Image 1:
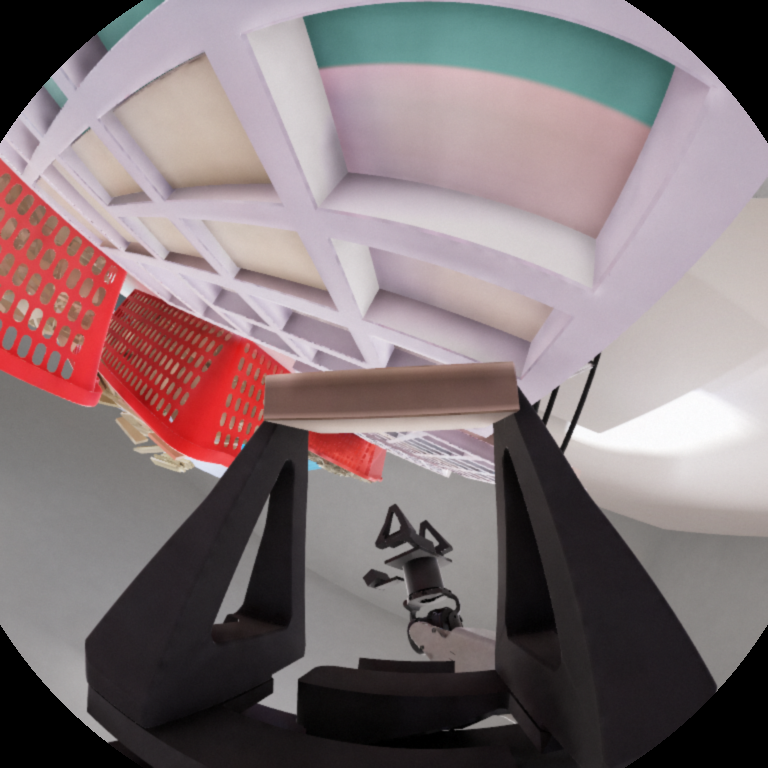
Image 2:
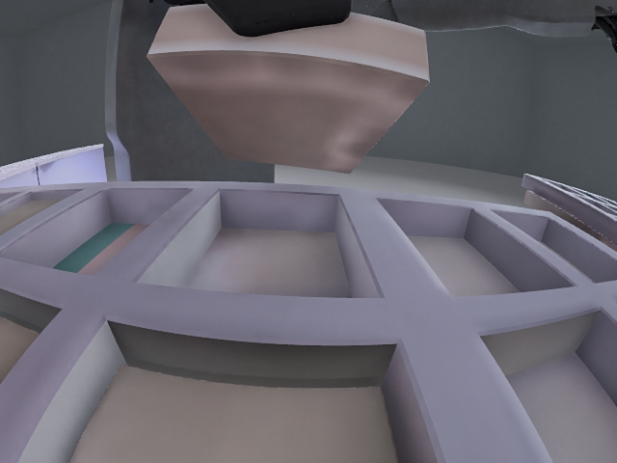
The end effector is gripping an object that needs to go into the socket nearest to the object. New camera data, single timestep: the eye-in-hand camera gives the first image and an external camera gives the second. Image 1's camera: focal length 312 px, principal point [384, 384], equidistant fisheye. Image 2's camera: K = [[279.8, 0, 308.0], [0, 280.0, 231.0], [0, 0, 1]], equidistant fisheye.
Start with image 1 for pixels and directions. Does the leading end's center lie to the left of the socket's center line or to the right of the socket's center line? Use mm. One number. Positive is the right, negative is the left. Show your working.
Leading end at [393, 387], socket at [441, 315]
Gap along the axis ≈ 21.8 mm
Pushed straight in, it lands at [426, 316]
Its miss has a component of 13.5 px to the left
Scale that way ≈ 3.72 px/mm
Offset = 13.5 / 3.72 = 3.6 mm
Final answer: -3.6
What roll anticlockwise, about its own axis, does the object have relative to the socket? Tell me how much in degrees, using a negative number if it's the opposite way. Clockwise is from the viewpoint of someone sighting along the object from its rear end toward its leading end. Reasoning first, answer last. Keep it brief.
Across its leading end, its midline runs from [297, 391] to [496, 382]
Matched to the socket, that would run from [298, 391] to [496, 381]
So it's rolled about 0°
Final answer: 0
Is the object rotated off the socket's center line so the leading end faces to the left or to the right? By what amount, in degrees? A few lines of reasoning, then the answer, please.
Leading end at [393, 387]
10 mm back along its center line: [394, 426]
If it were straight, that would be at [377, 422]
The difference has a component of 17.5 px to the right
At about 4.03 px/mm, that's 17.5 / 4.03 = 4.3 mm
Its rear end leans asin(4.3 / 10) = 25° that way, so its leading end points to the left
Final answer: 25° left
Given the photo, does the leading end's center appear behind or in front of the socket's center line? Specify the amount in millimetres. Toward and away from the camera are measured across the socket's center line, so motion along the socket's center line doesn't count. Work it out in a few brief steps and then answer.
Image 1: leading end at [393, 387], socket at [441, 315]
Image 2: leading end at [285, 133], socket at [269, 223]
Let g be the gap along the axis, d the offset away from image 1's camera, and s the offset to the right in image 1
s ≈ -3.6 mm
In image 1 it looks 21.2 mm out along the axis: 0.88 g + 0.48 d + 0.01 s = 21.2
In image 2 it looks 3.1 mm across the axis (right is positive): 0.96 d + 0.29 s = 3.1
Solving: g = 21.8 mm, d = 4.3 mm
Final answer: 4.3 mm behind
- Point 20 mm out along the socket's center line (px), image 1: [412, 382]
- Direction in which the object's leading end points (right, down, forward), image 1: [-0.02, -0.97, 0.22]
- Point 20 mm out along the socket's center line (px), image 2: [270, 139]
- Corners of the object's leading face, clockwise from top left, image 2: [143, 57], [431, 83], [350, 174], [226, 159]
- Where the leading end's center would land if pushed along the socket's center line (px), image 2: [282, 231]
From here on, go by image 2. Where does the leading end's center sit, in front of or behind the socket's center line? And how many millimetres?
4.7 mm in front
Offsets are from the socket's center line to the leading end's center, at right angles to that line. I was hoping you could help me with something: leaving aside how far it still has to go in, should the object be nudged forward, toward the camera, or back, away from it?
back
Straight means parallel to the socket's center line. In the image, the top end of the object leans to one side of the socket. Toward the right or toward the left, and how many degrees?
Toward the right, 6°
